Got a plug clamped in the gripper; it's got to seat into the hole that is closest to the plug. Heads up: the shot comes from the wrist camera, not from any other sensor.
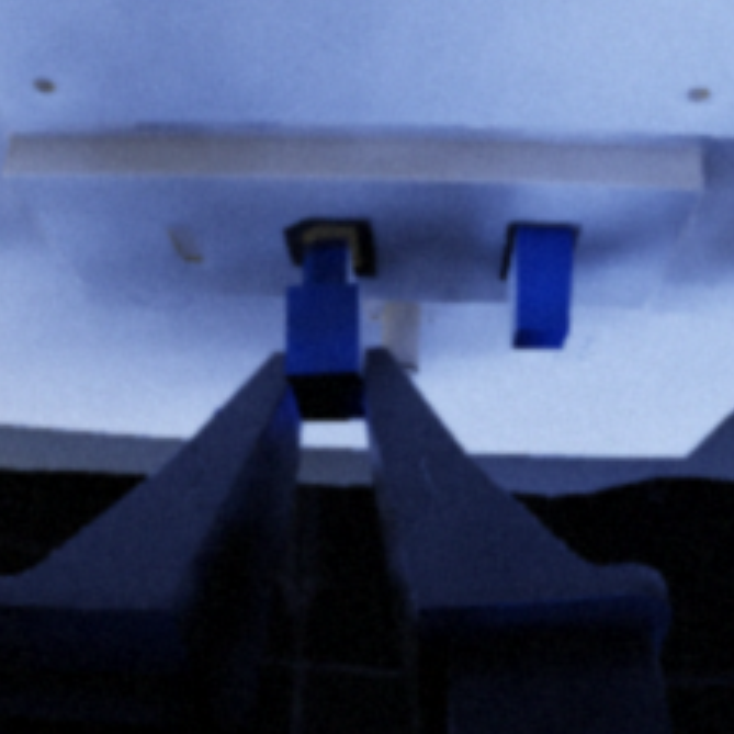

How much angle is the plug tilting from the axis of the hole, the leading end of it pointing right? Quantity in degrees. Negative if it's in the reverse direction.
-4
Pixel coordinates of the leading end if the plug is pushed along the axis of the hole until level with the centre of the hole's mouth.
[330, 252]
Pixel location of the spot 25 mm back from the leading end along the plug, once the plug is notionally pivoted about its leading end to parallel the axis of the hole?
[318, 395]
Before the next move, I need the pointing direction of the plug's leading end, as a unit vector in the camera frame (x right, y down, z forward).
[0.00, -0.86, 0.51]
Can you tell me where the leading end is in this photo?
[329, 262]
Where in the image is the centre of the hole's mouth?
[332, 248]
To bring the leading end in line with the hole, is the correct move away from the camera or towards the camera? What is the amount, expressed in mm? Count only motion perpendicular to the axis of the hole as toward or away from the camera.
towards, 2 mm
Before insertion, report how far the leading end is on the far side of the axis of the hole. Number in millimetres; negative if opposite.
2
